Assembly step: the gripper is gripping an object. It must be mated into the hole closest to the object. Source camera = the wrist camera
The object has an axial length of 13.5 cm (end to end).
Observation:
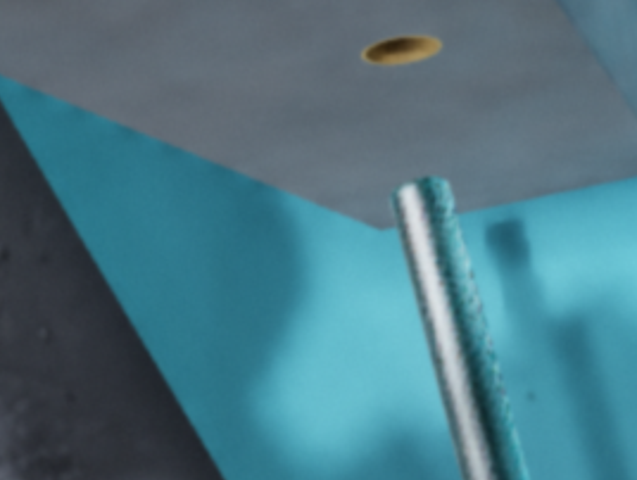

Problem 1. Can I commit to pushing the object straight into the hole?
Not yet. Swing the object's rear end 6.2 degrees left, pivoting on its leading end. Move the object 3 mm towards the camera. Then guide it straight in.
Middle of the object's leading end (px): (417, 185)
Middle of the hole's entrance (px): (401, 50)
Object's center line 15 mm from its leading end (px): (462, 354)
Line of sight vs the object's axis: 75.2 degrees
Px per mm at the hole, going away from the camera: 4.1
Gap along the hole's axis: 11 mm
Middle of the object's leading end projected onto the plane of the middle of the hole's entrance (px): (400, 64)
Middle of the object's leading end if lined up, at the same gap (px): (420, 174)
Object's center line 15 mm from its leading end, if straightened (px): (442, 359)
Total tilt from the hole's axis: 6.3 degrees
